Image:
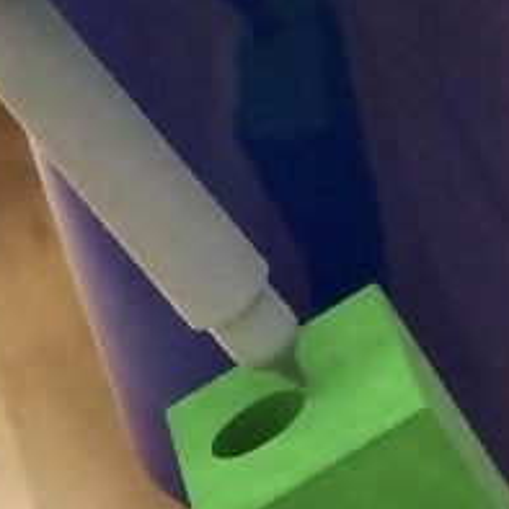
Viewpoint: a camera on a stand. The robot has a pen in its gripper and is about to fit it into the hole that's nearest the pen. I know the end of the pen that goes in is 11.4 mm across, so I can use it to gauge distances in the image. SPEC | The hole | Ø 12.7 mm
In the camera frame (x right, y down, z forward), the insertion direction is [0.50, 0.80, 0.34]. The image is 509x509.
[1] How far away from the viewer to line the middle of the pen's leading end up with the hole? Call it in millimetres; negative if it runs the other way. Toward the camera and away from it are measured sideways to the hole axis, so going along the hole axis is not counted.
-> -1.6
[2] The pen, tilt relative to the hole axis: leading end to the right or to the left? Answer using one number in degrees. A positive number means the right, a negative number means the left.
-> 5.7
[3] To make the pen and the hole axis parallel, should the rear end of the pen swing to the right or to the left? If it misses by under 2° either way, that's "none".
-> right
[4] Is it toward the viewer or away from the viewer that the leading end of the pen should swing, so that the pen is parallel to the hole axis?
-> toward
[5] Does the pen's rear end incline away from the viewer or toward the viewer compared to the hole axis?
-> toward
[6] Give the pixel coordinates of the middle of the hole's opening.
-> [258, 423]
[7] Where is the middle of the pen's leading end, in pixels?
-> [304, 385]
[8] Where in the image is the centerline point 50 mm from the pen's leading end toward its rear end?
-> [47, 74]
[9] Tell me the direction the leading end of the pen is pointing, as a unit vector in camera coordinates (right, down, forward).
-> [0.56, 0.72, 0.40]
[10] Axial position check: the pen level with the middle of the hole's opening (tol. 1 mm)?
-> yes
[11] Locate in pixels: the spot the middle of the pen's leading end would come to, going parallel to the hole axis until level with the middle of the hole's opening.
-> [305, 386]
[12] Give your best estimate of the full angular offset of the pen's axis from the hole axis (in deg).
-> 6.8°
